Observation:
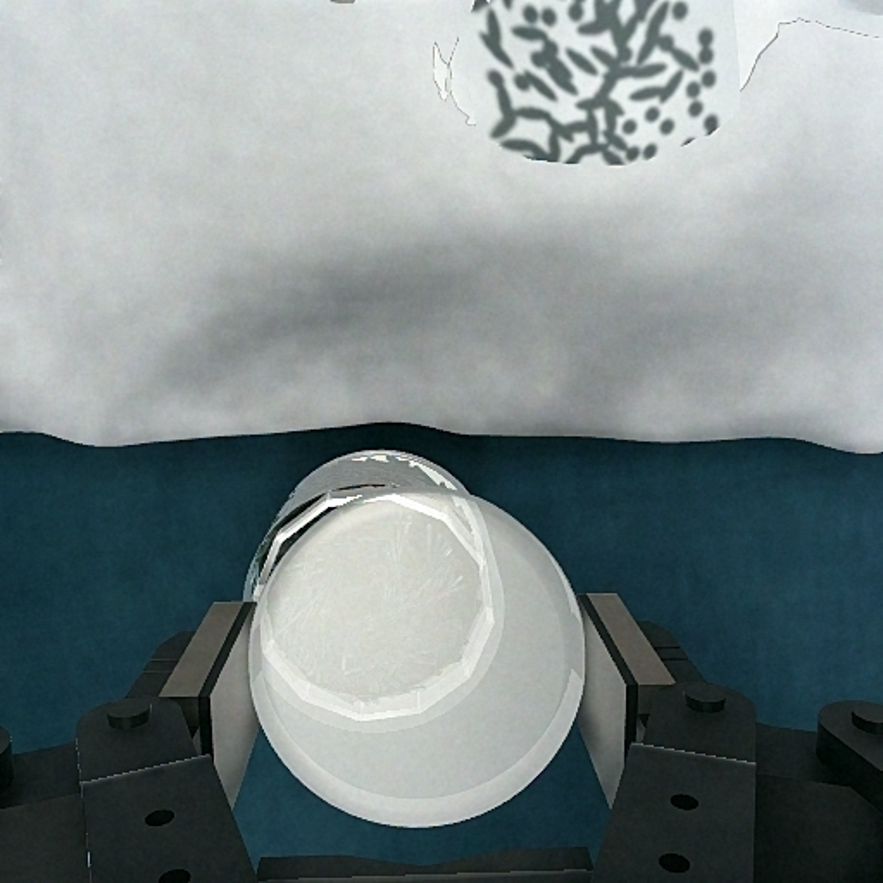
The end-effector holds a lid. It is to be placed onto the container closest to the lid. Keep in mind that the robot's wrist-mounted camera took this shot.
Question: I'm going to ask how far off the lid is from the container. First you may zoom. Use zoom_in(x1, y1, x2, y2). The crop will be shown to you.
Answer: zoom_in(230, 290, 770, 830)
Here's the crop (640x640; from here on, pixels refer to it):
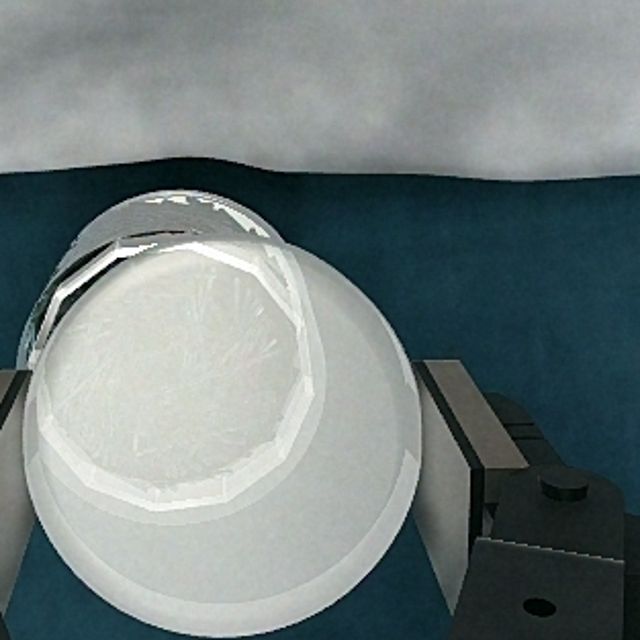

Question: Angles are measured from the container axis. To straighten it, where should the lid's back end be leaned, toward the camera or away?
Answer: It should be leaned away from the camera.

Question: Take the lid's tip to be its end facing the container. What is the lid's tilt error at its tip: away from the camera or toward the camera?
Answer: The tip is off by 10° away from the camera.

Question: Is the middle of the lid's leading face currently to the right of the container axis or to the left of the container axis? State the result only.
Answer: Right

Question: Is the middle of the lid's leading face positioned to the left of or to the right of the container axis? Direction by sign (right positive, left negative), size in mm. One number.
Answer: 8.3

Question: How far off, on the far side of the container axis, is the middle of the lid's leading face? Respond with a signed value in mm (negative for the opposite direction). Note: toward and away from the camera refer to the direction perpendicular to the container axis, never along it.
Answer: -3.5
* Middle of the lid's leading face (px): (223, 418)
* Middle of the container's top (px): (171, 378)
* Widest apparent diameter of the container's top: 284 px
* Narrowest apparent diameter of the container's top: 263 px
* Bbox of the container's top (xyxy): [32, 244, 310, 507]
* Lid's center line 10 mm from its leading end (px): (223, 435)
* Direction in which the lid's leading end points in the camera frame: [-0.03, -0.01, 1.00]
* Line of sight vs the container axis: 21°
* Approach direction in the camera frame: [-0.03, -0.18, 0.98]
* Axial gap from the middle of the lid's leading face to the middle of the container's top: 23.4 mm
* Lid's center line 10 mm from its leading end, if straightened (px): (223, 447)
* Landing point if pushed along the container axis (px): (223, 362)
